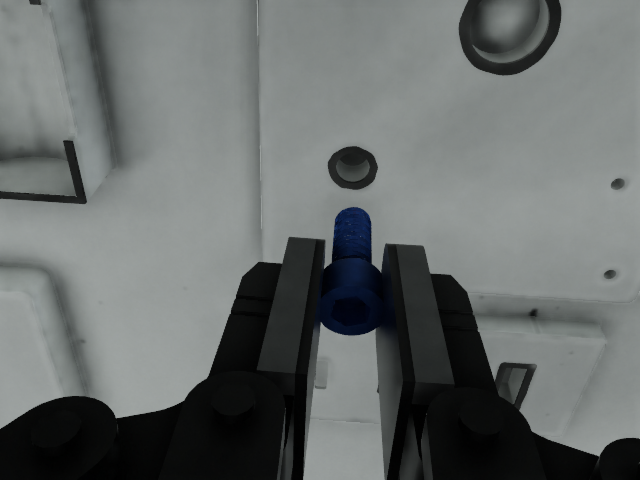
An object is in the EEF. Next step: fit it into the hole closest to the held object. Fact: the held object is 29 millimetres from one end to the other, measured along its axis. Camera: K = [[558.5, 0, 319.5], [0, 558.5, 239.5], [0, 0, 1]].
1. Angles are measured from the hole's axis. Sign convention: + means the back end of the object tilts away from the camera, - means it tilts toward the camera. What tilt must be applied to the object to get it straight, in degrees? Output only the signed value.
-2
